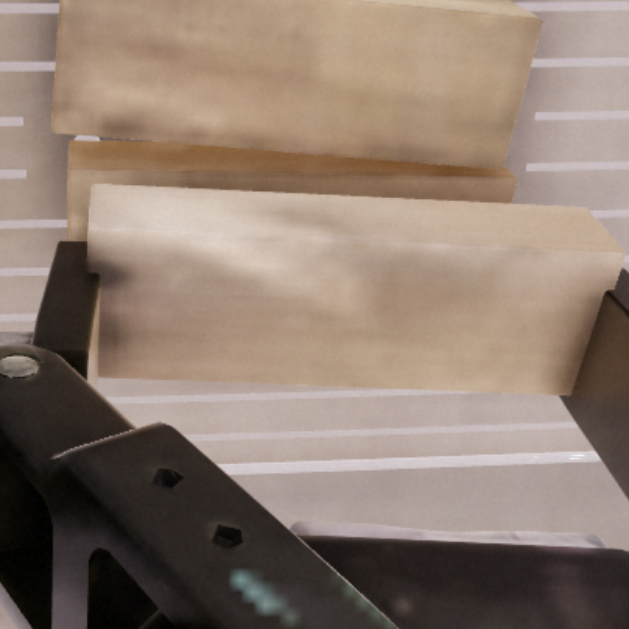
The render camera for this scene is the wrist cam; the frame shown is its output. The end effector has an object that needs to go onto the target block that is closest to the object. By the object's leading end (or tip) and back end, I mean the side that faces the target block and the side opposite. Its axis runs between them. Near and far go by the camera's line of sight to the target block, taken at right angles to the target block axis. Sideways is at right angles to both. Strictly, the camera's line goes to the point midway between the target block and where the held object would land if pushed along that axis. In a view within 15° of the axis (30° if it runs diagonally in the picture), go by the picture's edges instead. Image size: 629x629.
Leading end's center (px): (330, 267)
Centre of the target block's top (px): (288, 245)
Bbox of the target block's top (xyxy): [66, 168, 518, 315]
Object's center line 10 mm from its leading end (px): (341, 300)
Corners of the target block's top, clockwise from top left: (68, 168), (518, 182), (488, 315), (66, 307)
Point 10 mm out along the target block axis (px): (298, 271)
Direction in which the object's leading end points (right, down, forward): [-0.02, -0.51, 0.86]
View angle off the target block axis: 27 degrees
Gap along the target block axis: 0.0152 m
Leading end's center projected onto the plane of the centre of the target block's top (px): (311, 227)

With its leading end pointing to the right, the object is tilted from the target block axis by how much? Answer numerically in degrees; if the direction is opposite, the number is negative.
+3

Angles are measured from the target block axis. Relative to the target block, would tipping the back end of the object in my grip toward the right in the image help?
Yes

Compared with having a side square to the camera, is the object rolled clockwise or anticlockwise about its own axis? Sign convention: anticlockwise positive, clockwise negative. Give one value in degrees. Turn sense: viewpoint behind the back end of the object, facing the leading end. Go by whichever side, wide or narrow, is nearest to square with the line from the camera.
-25

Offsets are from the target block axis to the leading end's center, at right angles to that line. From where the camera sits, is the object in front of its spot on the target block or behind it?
in front

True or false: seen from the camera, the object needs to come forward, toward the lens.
False

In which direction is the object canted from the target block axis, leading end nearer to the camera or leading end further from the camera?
Nearer

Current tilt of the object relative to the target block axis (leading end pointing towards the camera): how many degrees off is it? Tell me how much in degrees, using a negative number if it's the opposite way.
+2
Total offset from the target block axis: 0.0050 m
